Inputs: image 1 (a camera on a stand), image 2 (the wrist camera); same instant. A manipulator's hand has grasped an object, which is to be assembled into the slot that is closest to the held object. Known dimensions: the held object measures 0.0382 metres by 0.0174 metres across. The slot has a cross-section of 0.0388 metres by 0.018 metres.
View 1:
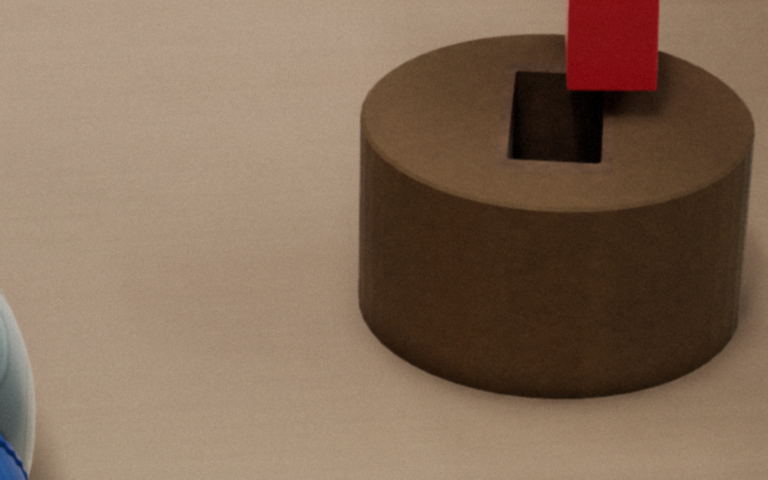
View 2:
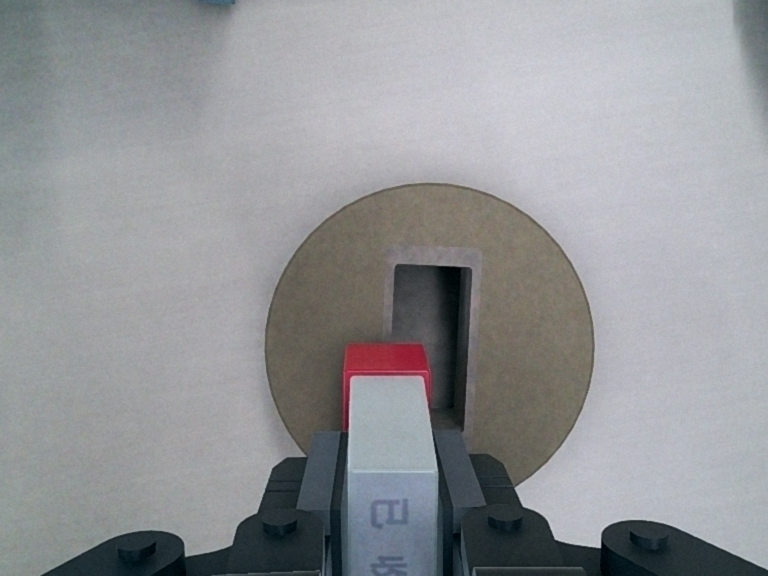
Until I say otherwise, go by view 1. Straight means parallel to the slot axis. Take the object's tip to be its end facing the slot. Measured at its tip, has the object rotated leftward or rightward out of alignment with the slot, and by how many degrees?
Rightward, 2°
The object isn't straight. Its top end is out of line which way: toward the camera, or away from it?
away
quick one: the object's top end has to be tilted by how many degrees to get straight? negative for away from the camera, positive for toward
+8°
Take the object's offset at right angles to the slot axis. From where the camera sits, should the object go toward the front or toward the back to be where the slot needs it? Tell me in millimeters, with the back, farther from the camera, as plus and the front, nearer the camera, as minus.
-17 mm
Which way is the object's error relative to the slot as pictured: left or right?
Right
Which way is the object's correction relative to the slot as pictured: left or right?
Left
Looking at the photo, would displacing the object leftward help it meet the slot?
Yes
